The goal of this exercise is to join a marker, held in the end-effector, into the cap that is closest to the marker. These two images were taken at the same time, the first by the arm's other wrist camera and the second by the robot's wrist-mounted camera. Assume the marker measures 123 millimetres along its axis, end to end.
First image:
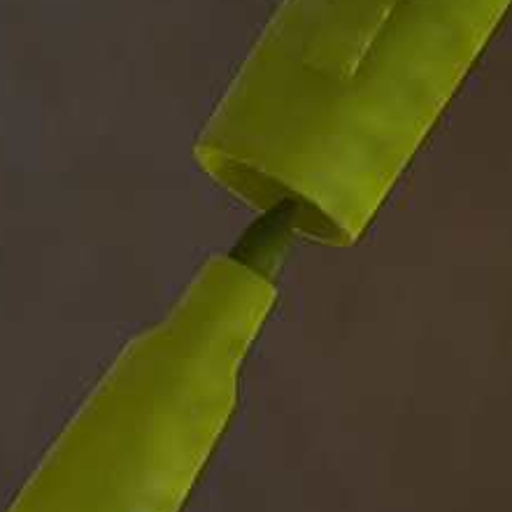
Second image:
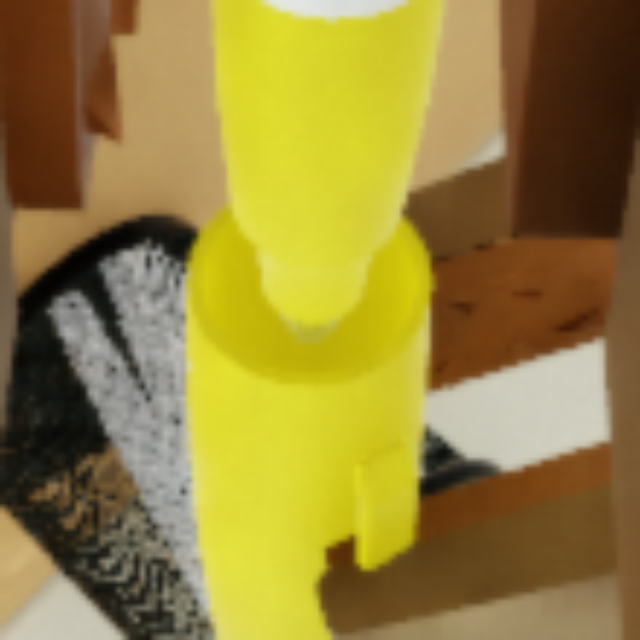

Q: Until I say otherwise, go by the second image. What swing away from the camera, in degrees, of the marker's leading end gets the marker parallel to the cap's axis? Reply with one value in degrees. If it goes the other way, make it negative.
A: -1
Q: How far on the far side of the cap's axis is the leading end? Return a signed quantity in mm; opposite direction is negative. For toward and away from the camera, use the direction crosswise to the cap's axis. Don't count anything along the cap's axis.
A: -3.7
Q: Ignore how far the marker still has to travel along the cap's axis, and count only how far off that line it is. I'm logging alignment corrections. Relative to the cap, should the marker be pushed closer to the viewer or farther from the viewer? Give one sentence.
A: It should be pushed farther from the viewer.
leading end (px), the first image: [291, 200]
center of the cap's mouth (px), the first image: [271, 197]
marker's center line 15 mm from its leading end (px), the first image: [174, 384]
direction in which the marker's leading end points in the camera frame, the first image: [0.54, -0.84, 0.02]
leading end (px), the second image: [310, 337]
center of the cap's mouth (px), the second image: [309, 279]
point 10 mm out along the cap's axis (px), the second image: [311, 175]
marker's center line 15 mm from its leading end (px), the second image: [317, 184]
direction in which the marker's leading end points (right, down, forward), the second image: [-0.08, 0.63, 0.78]
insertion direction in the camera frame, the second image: [-0.06, 0.65, 0.76]
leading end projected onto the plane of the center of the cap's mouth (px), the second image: [310, 339]
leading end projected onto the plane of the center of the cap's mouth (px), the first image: [292, 198]
